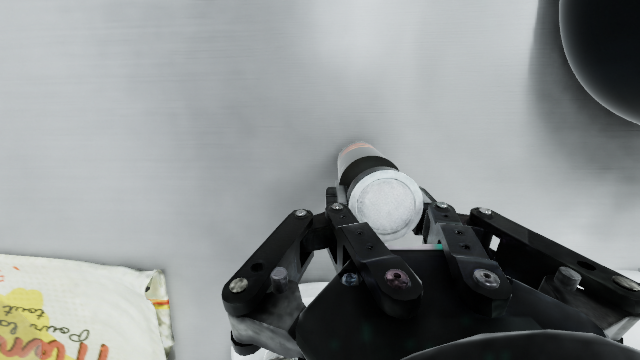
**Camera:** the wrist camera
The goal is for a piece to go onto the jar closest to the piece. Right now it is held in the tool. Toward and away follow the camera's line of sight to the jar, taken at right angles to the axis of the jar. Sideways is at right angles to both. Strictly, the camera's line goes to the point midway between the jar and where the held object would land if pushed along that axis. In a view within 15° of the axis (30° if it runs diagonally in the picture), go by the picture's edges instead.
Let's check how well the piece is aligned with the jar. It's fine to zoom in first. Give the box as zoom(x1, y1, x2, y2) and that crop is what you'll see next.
zoom(320, 150, 450, 280)
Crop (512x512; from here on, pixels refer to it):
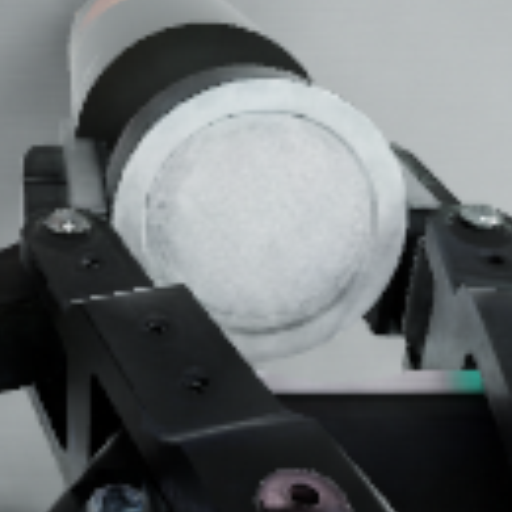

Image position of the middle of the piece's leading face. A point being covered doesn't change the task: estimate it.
(237, 198)

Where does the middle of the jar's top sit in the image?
(200, 147)

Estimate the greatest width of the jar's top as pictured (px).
255 px

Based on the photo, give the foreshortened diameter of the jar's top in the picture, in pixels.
239 px

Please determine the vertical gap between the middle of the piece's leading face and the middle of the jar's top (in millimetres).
11.3 mm

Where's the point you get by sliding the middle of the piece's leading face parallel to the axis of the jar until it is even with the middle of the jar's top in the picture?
(224, 175)

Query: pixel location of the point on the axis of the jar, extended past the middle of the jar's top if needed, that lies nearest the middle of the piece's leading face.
(211, 168)

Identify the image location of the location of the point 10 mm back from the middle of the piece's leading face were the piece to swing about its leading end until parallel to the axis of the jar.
(250, 223)

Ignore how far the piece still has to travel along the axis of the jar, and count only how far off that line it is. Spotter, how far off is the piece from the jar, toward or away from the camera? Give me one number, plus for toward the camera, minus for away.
-6.1 mm

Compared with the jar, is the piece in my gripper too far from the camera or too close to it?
It's too far from the camera.

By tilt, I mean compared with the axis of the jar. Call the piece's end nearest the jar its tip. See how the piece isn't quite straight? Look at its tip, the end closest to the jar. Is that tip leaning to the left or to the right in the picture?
Left

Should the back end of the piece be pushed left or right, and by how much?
Left, 5°

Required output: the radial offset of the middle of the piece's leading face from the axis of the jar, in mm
6.2 mm
